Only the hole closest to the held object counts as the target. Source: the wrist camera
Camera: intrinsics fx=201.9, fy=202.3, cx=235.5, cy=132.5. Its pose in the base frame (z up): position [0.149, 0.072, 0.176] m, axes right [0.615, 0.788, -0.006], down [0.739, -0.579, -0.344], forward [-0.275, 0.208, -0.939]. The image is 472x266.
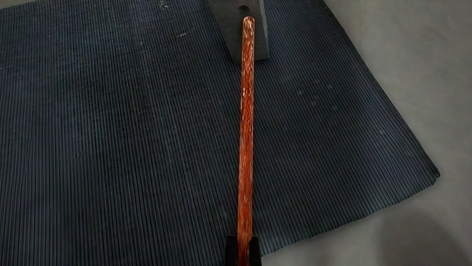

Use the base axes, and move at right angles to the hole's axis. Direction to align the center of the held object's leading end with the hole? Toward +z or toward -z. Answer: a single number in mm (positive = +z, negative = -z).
+2

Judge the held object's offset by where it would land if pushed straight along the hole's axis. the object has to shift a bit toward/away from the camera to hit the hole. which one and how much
toward, 2 mm

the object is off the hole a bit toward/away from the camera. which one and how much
away, 2 mm

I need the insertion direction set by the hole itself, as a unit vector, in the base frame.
[-0.78, 0.63, 0.00]

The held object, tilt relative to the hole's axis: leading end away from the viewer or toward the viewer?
toward

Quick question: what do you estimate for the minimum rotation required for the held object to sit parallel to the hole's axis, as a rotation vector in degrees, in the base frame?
[-5, -6, 1]

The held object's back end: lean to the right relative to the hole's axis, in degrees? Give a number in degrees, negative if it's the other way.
-1

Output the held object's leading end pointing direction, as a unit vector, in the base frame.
[-0.76, 0.63, 0.14]

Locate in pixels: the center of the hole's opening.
(243, 11)

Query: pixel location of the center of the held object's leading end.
(248, 20)

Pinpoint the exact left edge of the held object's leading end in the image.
(242, 20)

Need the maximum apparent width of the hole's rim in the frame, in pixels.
14 px

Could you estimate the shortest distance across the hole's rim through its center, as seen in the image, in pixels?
12 px

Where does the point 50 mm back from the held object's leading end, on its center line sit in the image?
(247, 81)

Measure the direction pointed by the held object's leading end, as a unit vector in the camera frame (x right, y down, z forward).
[0.03, -0.98, 0.21]

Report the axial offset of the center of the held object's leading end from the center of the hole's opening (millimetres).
7 mm

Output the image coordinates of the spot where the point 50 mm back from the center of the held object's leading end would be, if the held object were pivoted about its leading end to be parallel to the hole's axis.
(249, 76)

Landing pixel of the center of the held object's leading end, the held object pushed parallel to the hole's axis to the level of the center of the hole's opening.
(248, 13)
